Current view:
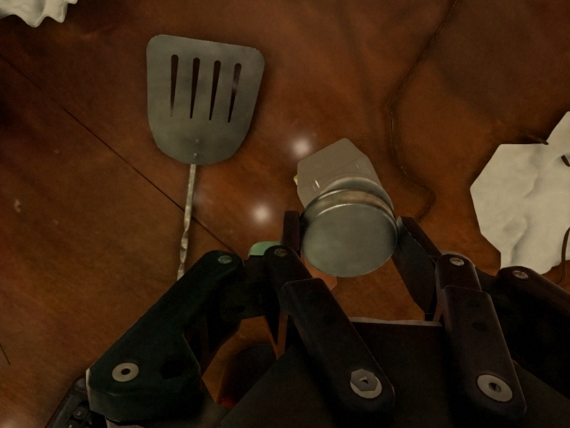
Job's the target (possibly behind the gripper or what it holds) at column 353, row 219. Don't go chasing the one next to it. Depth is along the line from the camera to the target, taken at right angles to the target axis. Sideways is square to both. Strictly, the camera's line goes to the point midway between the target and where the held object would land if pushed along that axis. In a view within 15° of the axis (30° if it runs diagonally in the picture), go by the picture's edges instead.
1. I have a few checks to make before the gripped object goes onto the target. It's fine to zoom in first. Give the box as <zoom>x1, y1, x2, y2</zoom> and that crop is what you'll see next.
<zoom>270, 140, 460, 330</zoom>
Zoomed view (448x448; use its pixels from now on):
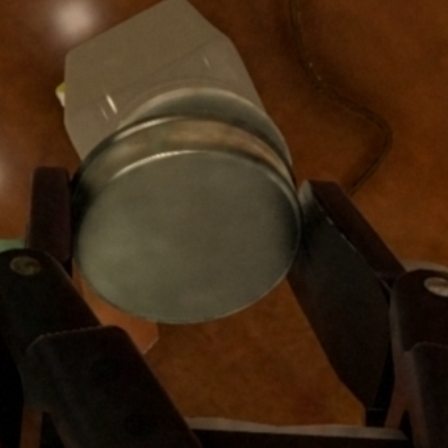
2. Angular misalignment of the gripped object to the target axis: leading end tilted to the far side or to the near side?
near side
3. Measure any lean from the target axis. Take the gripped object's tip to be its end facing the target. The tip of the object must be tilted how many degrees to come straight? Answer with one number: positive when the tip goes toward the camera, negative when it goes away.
-16°
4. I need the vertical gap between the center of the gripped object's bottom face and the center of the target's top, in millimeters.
8.2 mm
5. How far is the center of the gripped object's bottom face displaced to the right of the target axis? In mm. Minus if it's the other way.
-4.8
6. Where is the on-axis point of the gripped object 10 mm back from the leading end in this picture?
(185, 239)
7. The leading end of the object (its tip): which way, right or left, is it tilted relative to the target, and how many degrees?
Right, 8°
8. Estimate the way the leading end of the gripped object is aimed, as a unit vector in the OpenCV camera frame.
[0.02, -0.59, 0.81]
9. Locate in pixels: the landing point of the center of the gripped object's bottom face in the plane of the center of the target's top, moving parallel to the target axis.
(174, 192)
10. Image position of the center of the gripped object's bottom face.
(179, 206)
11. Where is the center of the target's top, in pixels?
(197, 186)
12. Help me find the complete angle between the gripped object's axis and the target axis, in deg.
18°
